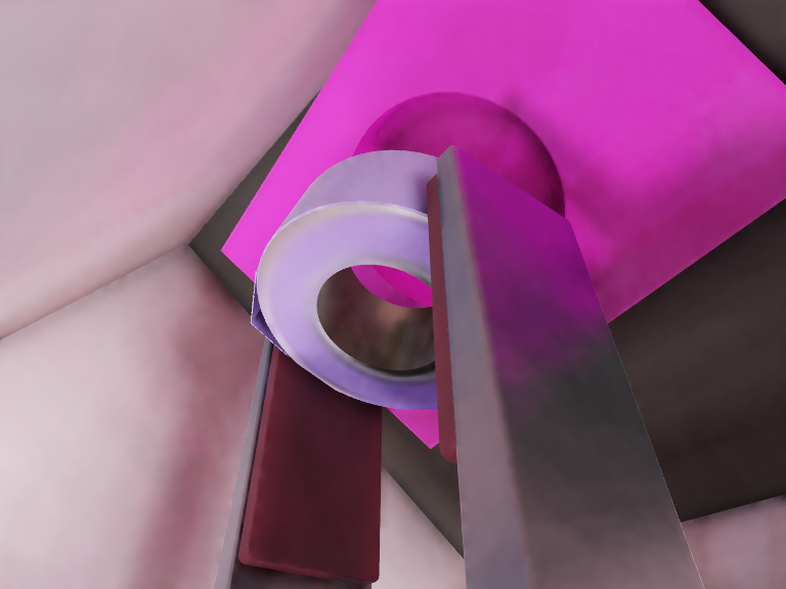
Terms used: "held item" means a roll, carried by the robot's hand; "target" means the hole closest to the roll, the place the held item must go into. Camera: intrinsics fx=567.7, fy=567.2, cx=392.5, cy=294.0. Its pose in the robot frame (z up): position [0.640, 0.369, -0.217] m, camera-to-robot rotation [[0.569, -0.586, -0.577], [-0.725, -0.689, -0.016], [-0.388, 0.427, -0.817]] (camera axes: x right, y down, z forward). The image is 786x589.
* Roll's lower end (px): (398,261)
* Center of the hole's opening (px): (440,211)
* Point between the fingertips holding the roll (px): (400,290)
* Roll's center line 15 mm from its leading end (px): (377,313)
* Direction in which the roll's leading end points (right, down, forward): [0.24, -0.62, 0.75]
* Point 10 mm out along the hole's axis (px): (423,226)
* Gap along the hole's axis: 21 mm
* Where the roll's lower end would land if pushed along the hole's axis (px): (435,224)
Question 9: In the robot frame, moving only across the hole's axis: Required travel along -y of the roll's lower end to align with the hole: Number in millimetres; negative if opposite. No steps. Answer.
-1
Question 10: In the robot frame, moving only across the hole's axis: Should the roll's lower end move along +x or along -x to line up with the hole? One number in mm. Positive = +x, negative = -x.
3
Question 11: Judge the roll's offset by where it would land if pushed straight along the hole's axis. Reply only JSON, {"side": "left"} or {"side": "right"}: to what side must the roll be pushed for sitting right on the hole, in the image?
{"side": "right"}
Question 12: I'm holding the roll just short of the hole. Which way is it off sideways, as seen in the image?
Left.
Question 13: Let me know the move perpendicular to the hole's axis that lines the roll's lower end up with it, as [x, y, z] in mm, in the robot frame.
[2.9, 1.2, 0.0]
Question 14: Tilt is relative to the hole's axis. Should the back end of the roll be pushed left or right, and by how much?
Left, 8.3°
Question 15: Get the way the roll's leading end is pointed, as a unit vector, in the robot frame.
[0.07, 0.24, -0.97]
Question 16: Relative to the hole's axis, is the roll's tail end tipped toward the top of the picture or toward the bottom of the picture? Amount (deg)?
Down, 11.8°
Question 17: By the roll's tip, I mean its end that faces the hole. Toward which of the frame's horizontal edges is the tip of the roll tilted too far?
Toward the top edge
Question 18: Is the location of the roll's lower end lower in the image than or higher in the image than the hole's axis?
Lower
